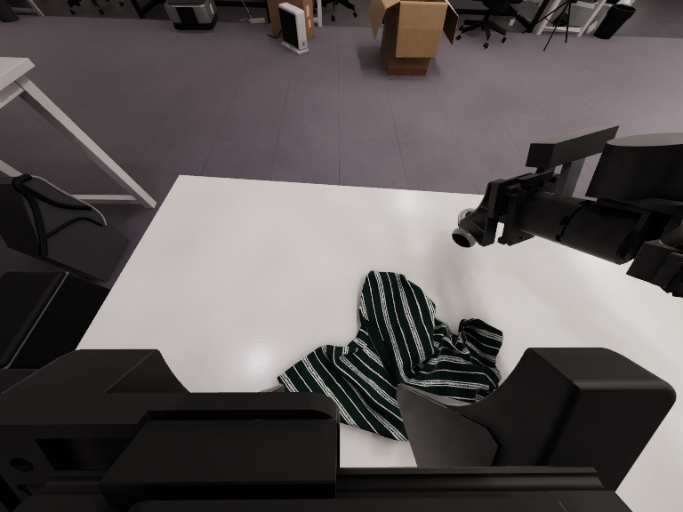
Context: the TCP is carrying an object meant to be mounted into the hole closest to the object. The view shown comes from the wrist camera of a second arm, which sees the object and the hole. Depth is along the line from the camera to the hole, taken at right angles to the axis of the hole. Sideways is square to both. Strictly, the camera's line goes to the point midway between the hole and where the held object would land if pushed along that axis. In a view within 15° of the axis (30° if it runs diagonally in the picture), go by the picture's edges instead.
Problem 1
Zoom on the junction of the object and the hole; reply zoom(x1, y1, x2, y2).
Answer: zoom(400, 180, 500, 280)
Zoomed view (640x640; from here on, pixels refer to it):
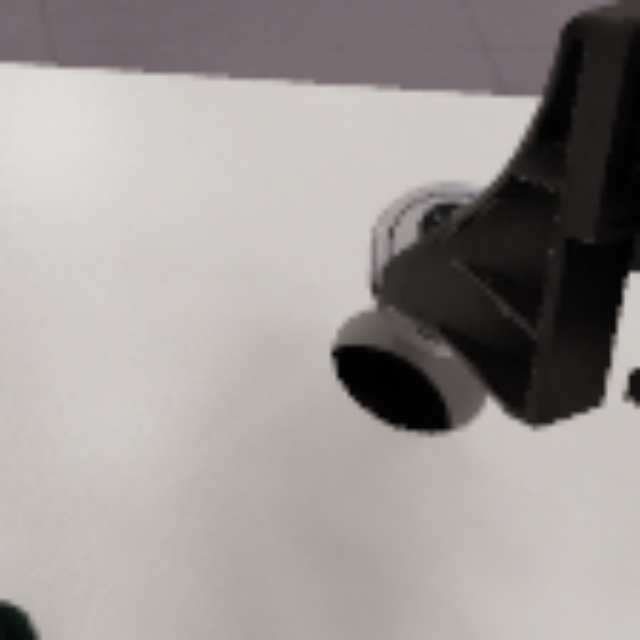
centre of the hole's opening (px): (410, 367)
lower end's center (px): (444, 289)
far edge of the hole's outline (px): (449, 325)
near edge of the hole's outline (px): (369, 412)
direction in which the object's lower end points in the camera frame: [-0.05, 0.35, 0.94]
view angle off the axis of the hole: 44°
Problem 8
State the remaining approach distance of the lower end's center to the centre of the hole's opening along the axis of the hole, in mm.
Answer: Hard to tell from this far: probably 21 to 77 mm. A closer look would help.
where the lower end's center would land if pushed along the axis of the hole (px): (364, 377)
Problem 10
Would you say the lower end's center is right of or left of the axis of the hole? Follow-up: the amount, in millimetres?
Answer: 8.8 mm left
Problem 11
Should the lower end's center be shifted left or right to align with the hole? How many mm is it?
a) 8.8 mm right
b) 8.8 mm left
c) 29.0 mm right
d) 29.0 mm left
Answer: a
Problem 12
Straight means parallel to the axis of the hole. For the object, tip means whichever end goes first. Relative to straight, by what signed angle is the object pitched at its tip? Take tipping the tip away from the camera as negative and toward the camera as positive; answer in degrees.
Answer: -5°
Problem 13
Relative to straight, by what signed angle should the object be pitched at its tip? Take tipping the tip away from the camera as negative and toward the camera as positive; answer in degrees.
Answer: +5°
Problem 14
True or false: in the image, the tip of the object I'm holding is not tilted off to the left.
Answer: False
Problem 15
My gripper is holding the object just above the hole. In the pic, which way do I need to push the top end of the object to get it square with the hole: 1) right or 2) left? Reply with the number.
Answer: 2
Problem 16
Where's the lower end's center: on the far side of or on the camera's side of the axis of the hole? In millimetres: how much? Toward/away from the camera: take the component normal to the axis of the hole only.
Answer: Hard to tell from this view: probably between 19.0 mm to the camera's side and 8.0 mm to the camera's side. I'd look again from closer, or from another side.
